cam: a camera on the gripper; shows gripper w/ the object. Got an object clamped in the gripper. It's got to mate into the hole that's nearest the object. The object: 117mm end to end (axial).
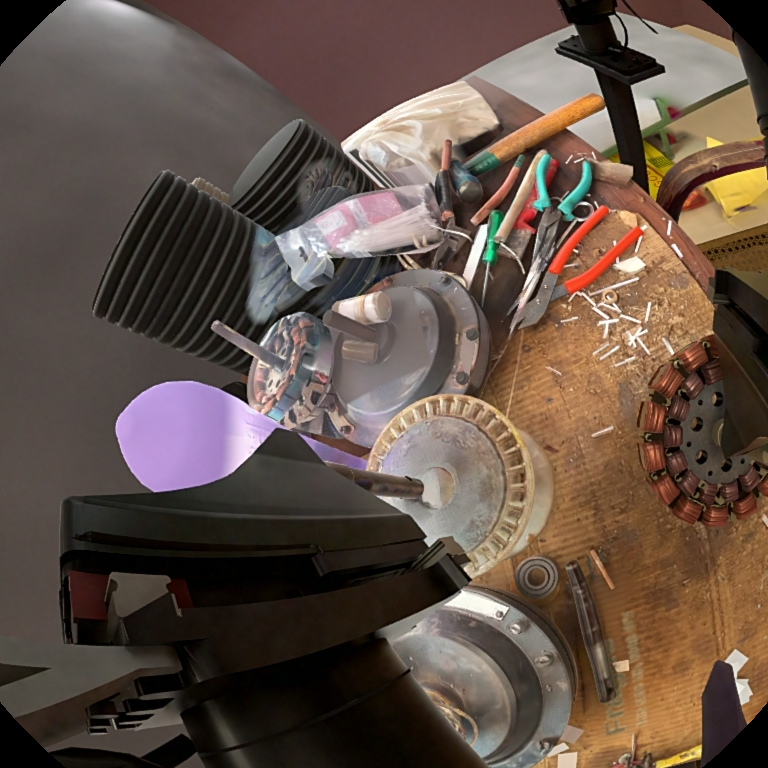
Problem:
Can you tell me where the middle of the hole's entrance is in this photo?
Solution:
[435, 487]
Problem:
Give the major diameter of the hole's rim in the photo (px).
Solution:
42
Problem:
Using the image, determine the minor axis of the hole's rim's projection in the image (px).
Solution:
36
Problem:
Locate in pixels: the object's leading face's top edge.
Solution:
[416, 478]
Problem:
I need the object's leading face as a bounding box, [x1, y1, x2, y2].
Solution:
[407, 478, 424, 499]
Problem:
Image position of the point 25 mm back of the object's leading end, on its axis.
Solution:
[393, 486]
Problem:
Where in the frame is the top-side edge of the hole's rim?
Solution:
[437, 466]
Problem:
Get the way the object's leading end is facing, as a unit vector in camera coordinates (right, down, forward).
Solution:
[0.62, 0.30, 0.72]
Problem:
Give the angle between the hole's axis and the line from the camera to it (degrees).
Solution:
30
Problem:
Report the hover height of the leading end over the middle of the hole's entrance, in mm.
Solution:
0.2
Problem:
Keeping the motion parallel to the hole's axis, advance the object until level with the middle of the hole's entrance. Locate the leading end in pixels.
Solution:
[415, 488]
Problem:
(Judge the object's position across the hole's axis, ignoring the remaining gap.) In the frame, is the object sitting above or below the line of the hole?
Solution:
Below
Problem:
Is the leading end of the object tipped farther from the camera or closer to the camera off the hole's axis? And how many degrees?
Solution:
1° closer
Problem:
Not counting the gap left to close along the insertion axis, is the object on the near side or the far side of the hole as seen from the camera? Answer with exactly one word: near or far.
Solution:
far
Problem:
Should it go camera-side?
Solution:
Yes.
